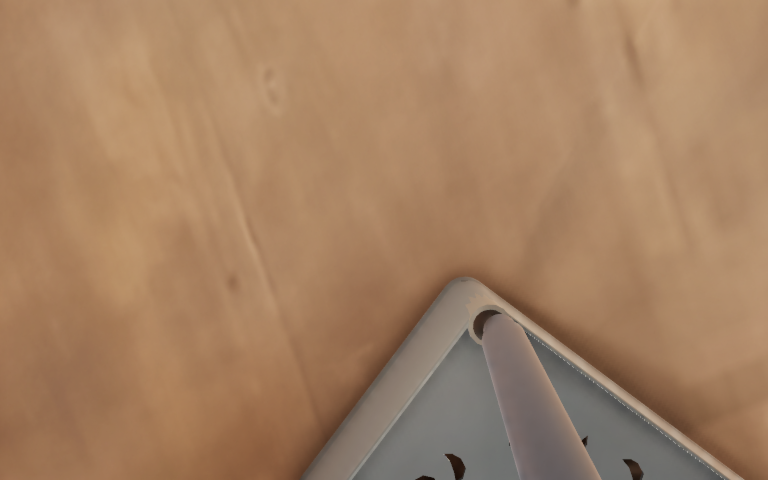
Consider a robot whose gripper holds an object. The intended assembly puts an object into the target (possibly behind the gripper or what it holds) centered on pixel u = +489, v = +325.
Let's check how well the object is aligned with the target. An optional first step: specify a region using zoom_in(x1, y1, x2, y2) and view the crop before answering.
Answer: zoom_in(450, 280, 550, 380)
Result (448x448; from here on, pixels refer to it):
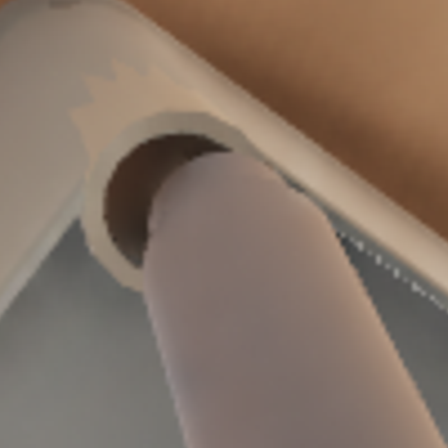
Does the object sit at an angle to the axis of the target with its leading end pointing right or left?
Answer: right
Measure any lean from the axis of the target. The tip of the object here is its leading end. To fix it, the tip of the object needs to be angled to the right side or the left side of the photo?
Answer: It needs to be angled to the left side.
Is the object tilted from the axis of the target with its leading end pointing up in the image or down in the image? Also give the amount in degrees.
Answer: 0°
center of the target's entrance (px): [179, 205]
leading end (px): [224, 225]
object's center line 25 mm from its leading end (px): [250, 293]
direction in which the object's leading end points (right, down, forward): [0.04, -0.11, 0.99]
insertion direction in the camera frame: [-0.08, -0.12, 0.99]
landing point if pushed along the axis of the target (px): [208, 209]
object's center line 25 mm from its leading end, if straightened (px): [291, 294]
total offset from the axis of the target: 3 mm
